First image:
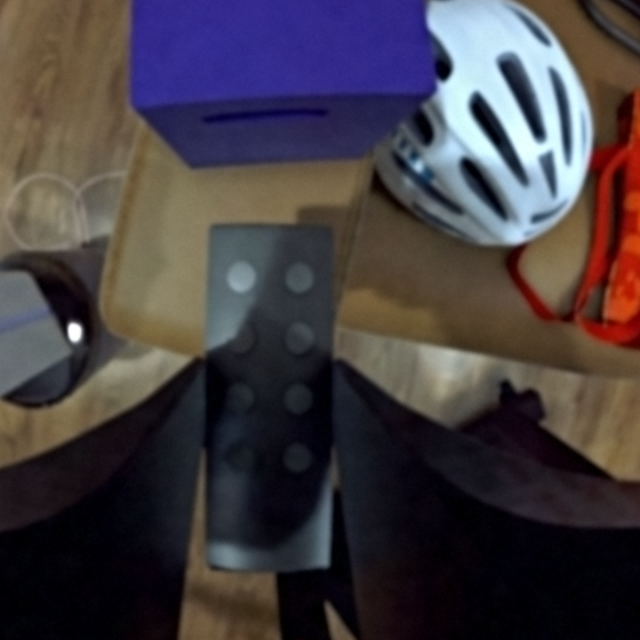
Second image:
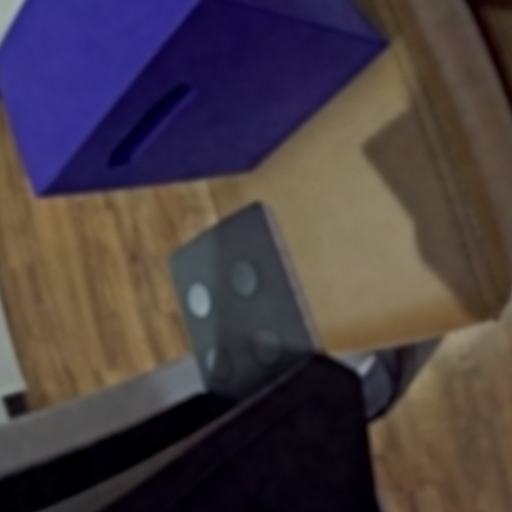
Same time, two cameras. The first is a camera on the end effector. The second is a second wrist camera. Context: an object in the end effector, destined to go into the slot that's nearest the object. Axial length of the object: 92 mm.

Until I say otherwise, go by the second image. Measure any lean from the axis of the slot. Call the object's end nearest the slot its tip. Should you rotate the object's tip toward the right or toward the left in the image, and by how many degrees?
Toward the left, 11°
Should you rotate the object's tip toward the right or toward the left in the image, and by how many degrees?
Toward the left, 11°
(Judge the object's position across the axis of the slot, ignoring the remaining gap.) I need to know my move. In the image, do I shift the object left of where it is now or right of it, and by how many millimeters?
Left of it, 3 mm
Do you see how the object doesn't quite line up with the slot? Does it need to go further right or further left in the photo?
It needs to go further left.
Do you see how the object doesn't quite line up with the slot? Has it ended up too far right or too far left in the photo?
It's ended up too far right.
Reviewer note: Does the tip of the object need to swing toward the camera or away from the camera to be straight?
The tip needs to swing 6° toward the camera.
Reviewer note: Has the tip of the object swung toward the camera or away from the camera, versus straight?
The tip has swung 6° away from the camera.
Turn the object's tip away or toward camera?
toward
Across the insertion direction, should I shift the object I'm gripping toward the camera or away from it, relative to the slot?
I should shift it toward the camera.
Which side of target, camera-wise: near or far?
Far.
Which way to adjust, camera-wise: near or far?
Near.
